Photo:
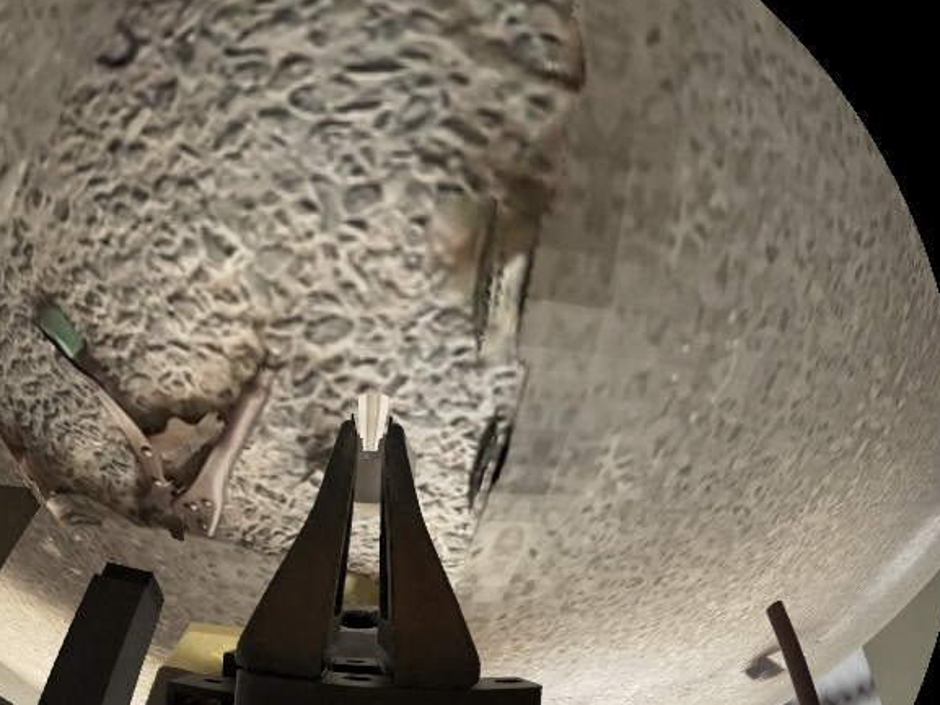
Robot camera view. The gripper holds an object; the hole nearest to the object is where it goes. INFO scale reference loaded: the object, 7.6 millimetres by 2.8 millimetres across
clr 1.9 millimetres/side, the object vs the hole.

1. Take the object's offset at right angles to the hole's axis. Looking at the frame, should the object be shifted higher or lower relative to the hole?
Higher

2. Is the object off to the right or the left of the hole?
It's off to the right.

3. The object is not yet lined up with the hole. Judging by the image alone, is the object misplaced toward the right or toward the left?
Toward the right

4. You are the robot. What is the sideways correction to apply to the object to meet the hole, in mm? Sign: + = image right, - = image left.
-2 mm

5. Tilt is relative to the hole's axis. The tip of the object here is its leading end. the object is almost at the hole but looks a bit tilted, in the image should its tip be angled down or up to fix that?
its tip should be angled down.

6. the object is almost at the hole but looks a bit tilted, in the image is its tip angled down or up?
its tip is angled up.

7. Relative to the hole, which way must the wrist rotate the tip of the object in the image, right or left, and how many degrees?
Right, 13 degrees

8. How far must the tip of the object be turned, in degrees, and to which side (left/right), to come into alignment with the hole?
13 degrees, right

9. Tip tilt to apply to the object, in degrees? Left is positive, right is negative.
-13°
